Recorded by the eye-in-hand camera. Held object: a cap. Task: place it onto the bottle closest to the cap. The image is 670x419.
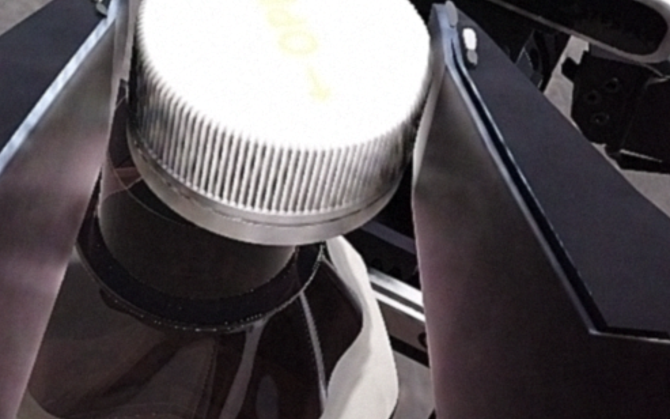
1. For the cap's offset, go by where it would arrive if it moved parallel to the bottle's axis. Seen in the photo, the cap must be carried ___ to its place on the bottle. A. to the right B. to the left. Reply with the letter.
B
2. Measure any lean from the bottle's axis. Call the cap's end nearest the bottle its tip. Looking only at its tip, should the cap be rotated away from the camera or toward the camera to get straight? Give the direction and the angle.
Away from the camera, 2°
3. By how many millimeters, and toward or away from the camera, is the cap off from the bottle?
5.4 mm toward the camera.
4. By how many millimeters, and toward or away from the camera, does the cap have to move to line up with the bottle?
5.4 mm away from the camera.
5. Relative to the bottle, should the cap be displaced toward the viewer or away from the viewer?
Away from the viewer
